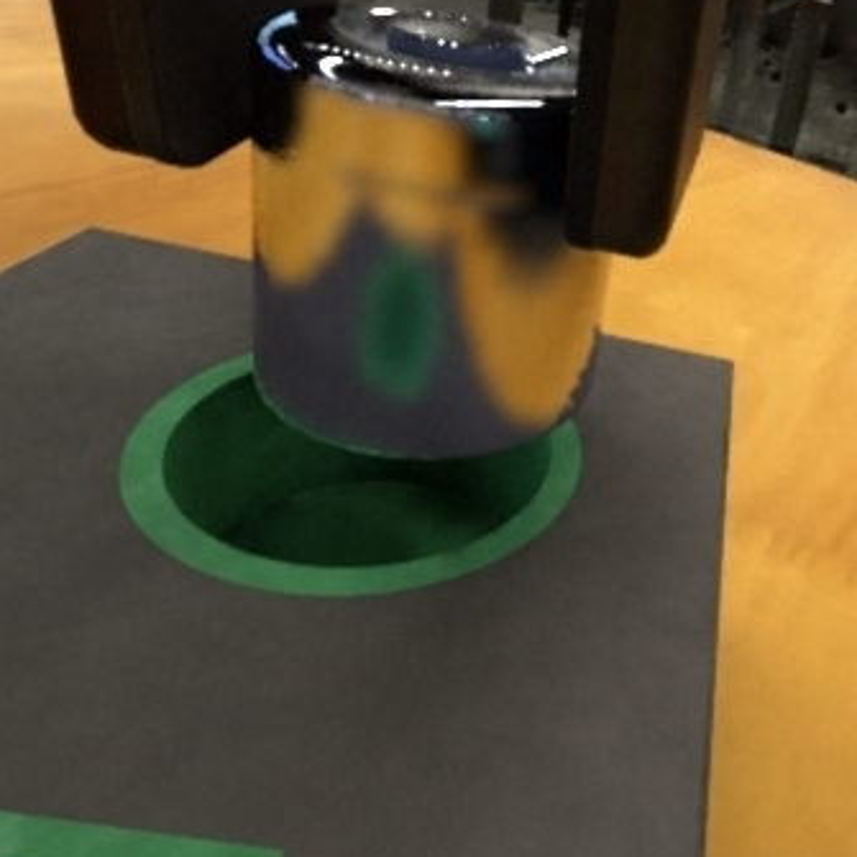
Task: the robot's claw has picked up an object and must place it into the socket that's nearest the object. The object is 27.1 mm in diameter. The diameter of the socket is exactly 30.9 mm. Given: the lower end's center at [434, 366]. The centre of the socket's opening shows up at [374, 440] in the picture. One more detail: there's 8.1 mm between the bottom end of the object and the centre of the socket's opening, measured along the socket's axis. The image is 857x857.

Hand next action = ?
Shift the object 4.3 mm to the left. Then slide it straight in.

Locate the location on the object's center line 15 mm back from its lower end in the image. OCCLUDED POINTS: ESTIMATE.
[447, 206]

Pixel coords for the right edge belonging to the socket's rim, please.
[551, 442]

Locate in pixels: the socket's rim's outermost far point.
[386, 350]

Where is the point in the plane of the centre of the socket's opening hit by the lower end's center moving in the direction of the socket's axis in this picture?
[426, 442]

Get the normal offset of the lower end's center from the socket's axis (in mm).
4.4
